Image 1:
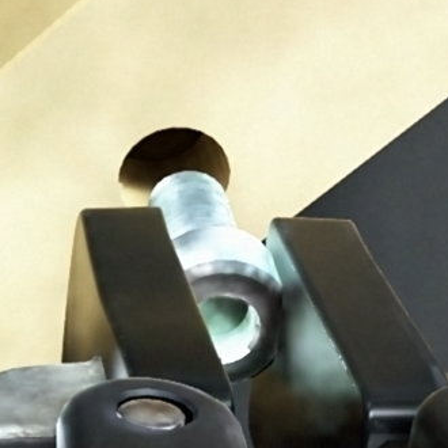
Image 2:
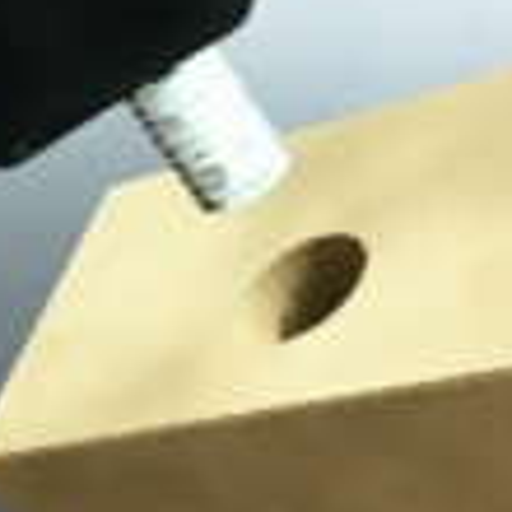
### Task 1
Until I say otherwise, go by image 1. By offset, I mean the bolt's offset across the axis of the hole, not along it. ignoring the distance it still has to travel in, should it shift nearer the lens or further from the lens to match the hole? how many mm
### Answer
further from the lens, 1.9 mm

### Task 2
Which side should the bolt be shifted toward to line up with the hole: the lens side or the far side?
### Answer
the far side

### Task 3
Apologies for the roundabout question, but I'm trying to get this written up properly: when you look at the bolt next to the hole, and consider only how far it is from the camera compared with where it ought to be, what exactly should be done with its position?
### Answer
Move it farther from the camera

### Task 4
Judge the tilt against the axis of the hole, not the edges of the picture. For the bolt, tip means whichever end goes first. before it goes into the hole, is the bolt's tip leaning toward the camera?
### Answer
no

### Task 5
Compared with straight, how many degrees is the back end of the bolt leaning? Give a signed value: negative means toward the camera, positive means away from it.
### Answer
-5°
